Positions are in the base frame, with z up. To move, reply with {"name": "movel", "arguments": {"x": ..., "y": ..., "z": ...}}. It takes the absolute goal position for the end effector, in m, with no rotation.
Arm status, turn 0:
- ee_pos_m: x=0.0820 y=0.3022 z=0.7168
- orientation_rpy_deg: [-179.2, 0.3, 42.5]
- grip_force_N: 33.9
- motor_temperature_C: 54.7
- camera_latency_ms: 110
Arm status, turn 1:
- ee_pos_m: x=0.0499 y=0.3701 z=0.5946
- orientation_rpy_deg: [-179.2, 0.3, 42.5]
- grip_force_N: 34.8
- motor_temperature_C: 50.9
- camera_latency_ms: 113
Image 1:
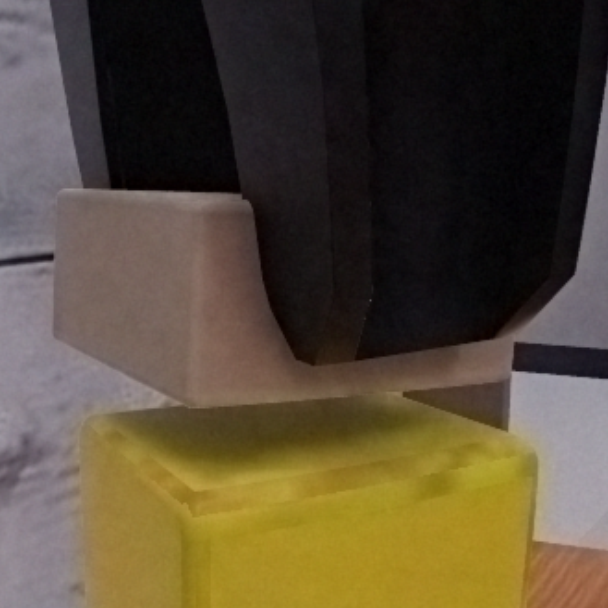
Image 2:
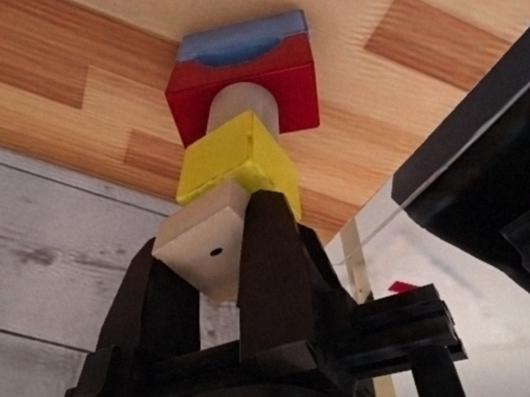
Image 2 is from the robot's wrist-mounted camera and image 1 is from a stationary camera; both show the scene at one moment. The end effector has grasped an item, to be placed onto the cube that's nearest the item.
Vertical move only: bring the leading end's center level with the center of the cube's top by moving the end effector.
{"name": "movel", "arguments": {"x": 0.0499, "y": 0.3701, "z": 0.5902}}

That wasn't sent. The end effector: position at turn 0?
x=0.0820 y=0.3022 z=0.7168
